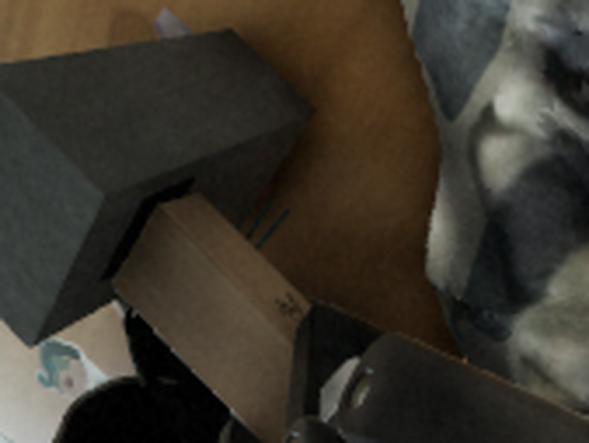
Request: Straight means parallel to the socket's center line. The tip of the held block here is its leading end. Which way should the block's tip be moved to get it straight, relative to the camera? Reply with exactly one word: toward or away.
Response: toward
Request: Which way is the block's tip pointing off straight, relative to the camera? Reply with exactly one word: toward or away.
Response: away
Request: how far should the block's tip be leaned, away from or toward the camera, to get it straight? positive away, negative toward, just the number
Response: -3°
